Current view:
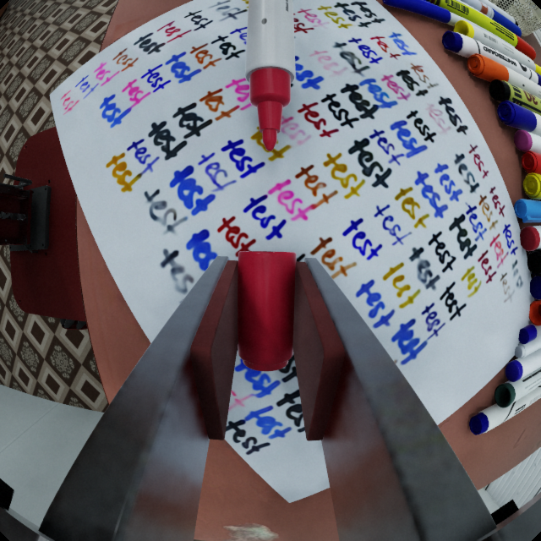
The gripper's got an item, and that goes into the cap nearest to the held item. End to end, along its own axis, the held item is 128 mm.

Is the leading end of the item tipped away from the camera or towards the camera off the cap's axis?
away

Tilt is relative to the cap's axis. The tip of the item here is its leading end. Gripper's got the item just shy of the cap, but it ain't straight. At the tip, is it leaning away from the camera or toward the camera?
Away

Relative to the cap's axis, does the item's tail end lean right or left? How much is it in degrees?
1° left
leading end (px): x=269, y=151
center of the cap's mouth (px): x=267, y=251
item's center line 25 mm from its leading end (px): x=270, y=82
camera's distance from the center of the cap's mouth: 7.3 cm
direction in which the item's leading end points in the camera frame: [-0.01, 0.98, 0.22]
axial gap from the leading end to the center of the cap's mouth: 31 mm
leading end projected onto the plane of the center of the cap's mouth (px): x=267, y=251
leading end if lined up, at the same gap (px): x=269, y=146
